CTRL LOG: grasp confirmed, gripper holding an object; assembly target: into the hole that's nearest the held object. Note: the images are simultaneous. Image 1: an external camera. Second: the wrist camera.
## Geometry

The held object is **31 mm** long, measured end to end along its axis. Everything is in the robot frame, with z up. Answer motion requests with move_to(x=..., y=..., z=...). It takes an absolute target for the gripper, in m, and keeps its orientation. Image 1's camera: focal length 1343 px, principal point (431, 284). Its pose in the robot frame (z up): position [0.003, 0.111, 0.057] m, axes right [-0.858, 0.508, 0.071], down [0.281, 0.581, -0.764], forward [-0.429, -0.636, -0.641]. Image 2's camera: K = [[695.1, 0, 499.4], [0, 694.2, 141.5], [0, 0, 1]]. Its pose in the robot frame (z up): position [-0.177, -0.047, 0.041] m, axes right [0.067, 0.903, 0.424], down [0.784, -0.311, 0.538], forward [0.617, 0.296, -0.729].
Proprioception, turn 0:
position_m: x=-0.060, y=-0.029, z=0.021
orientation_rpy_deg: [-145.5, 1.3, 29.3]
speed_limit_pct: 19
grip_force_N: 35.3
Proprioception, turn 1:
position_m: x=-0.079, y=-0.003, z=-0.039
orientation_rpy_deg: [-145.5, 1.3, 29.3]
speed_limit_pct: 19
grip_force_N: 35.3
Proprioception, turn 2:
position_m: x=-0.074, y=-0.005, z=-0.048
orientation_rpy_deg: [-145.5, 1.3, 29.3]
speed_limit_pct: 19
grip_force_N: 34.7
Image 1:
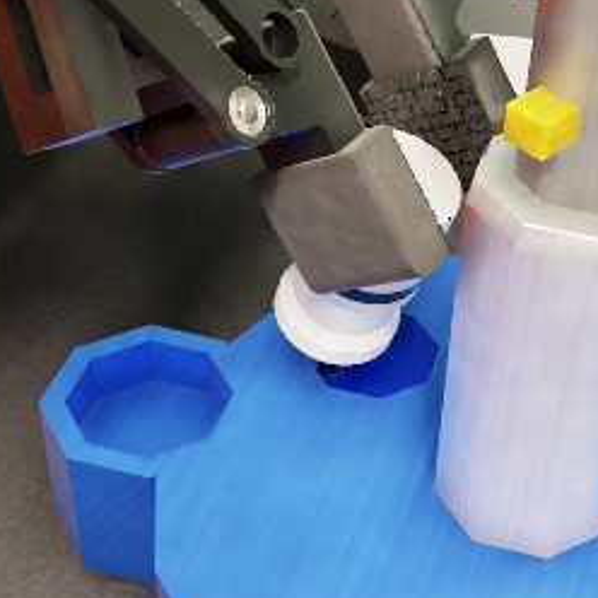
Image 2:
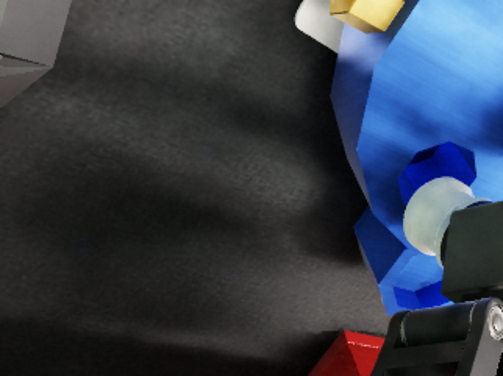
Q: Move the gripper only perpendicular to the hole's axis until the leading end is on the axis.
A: move_to(x=-0.079, y=-0.001, z=-0.048)
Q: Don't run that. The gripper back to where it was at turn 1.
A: move_to(x=-0.079, y=-0.003, z=-0.039)
